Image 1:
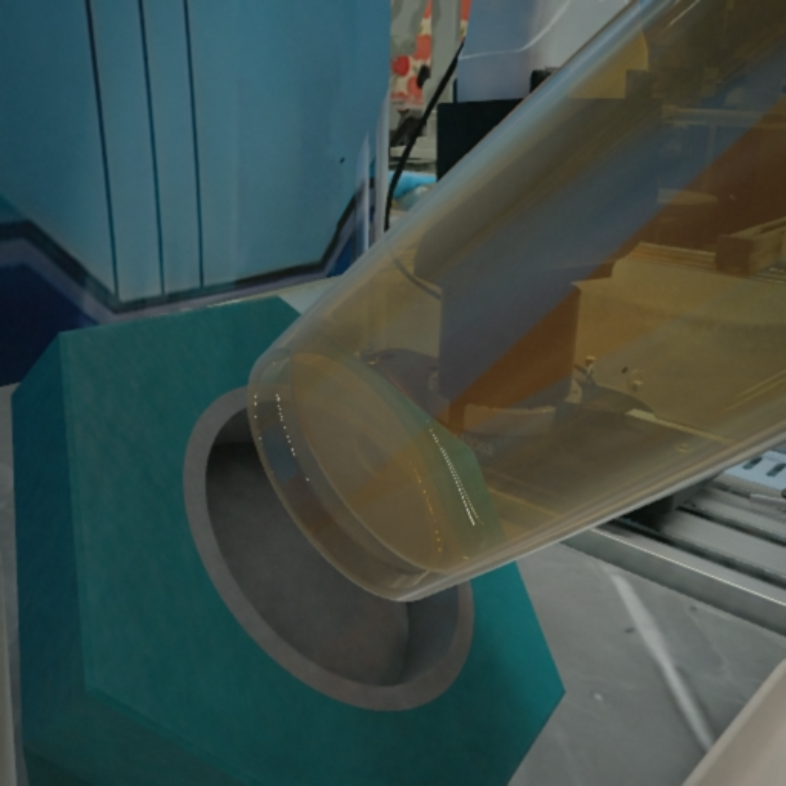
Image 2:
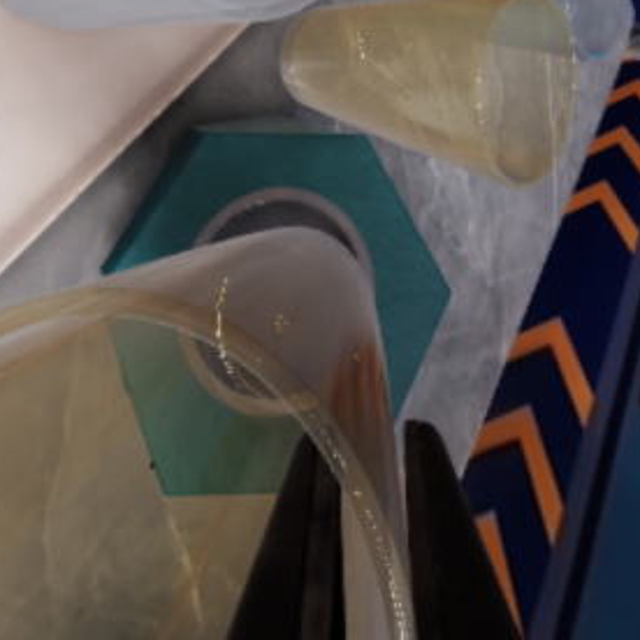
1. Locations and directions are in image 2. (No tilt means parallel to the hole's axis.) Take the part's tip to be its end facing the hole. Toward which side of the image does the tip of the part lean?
Right

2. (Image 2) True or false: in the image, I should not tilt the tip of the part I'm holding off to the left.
False

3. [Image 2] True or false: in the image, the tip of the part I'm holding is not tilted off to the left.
True

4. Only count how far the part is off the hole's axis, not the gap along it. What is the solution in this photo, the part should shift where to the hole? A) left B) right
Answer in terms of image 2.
A

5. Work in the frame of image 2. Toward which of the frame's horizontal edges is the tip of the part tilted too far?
Toward the top edge

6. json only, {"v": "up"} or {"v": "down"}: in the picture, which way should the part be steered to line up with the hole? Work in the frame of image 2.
{"v": "up"}
